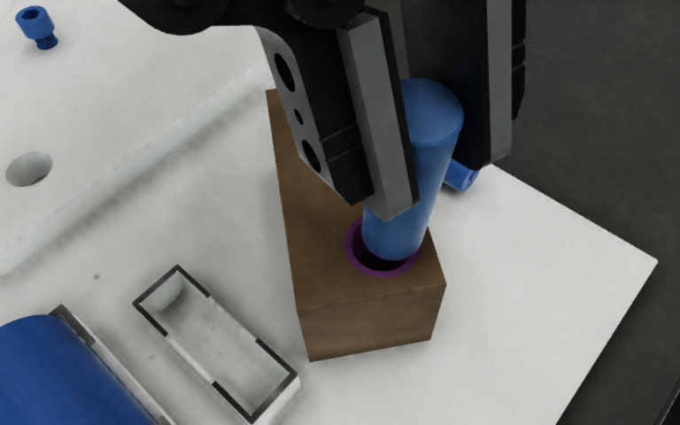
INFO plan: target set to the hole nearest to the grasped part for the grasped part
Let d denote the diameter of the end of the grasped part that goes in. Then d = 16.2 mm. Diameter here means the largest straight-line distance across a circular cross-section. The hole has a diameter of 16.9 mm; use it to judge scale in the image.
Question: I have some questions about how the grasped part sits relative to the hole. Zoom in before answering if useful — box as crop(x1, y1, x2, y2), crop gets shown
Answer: crop(280, 30, 600, 350)
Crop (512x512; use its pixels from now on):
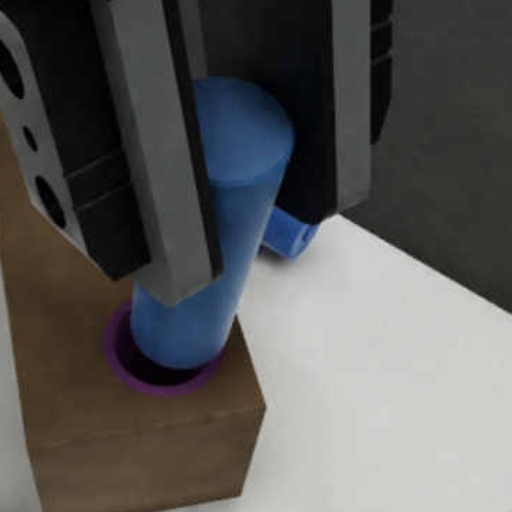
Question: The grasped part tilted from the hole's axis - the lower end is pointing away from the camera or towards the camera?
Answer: Away
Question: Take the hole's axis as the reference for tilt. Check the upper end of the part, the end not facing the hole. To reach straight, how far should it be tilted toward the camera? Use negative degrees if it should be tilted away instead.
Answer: -5°
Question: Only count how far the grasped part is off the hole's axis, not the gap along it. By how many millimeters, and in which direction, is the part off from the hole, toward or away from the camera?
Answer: 0.6 mm away from the camera
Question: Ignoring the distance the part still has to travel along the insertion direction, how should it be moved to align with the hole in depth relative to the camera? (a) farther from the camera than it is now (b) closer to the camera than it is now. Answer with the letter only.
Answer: b
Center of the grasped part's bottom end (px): (179, 325)
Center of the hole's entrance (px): (163, 341)
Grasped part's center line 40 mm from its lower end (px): (211, 177)
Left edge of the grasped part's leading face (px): (130, 320)
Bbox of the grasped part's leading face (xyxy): [130, 283, 227, 370]
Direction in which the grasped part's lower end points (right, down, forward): [-0.01, 0.49, 0.87]
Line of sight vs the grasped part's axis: 28 deg
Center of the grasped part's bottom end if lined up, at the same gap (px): (164, 327)
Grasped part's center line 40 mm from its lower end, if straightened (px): (193, 155)
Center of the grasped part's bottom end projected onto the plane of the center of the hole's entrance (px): (177, 339)
